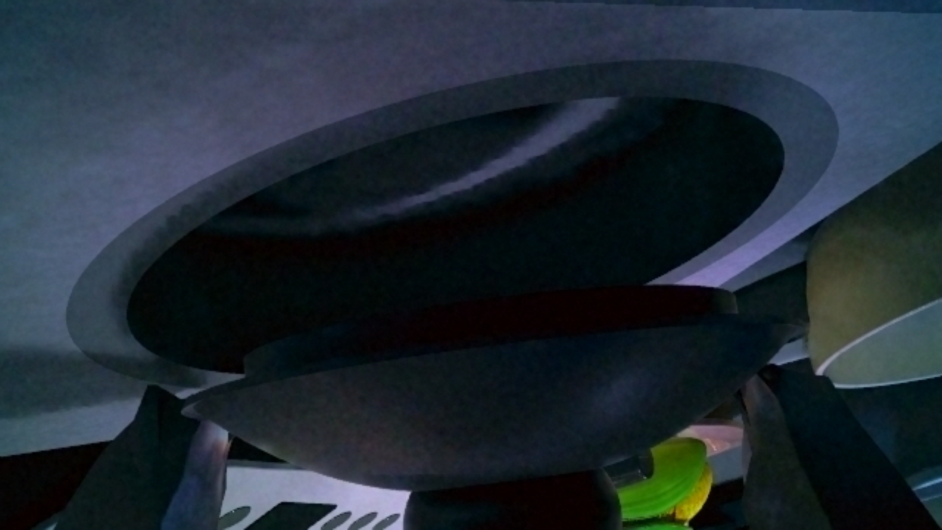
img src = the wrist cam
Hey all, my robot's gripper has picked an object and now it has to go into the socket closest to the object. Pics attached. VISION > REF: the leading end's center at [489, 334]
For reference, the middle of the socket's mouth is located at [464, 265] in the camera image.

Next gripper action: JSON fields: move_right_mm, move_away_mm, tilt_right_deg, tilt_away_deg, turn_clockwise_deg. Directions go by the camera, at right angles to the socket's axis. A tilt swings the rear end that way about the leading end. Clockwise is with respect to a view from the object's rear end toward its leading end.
{"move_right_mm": -0.6, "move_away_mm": -4.0, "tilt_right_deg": 8, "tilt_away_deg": -8, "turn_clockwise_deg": 0}

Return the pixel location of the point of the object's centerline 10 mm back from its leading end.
[503, 438]

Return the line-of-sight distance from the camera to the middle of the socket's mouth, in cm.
10.7 cm

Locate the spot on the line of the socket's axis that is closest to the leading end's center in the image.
[480, 326]

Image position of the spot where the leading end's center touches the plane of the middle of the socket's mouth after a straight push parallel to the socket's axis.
[473, 275]

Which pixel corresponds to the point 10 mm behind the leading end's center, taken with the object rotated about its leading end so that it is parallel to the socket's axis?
[516, 433]

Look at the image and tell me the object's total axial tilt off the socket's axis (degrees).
10.9
